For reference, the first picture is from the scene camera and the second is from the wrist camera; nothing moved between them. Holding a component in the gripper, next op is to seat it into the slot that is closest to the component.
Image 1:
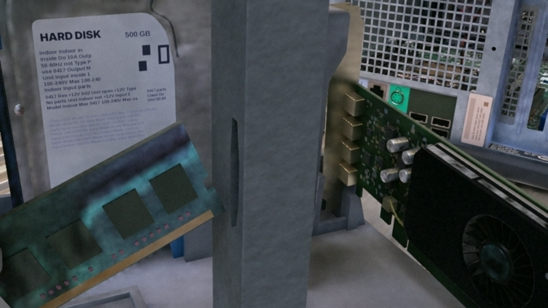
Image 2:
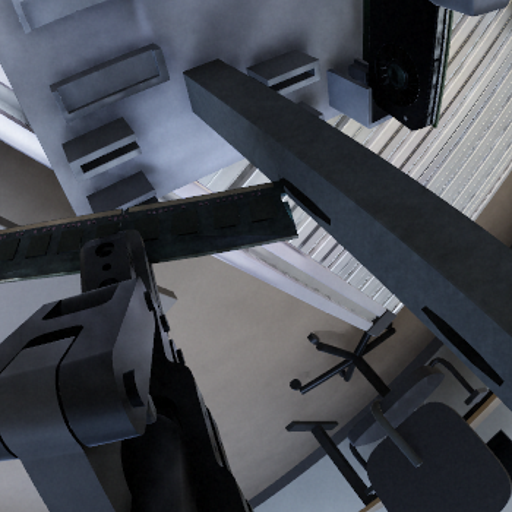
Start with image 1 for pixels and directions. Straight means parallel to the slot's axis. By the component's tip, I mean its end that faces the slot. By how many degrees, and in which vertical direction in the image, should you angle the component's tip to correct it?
20° down
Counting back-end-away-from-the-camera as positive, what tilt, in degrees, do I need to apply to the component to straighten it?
-12 degrees
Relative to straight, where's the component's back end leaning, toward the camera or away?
It's leaning away from the camera.
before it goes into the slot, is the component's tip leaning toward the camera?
yes
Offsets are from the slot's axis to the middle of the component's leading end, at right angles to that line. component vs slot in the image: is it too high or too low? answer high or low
high
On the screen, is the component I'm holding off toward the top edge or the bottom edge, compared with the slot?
top
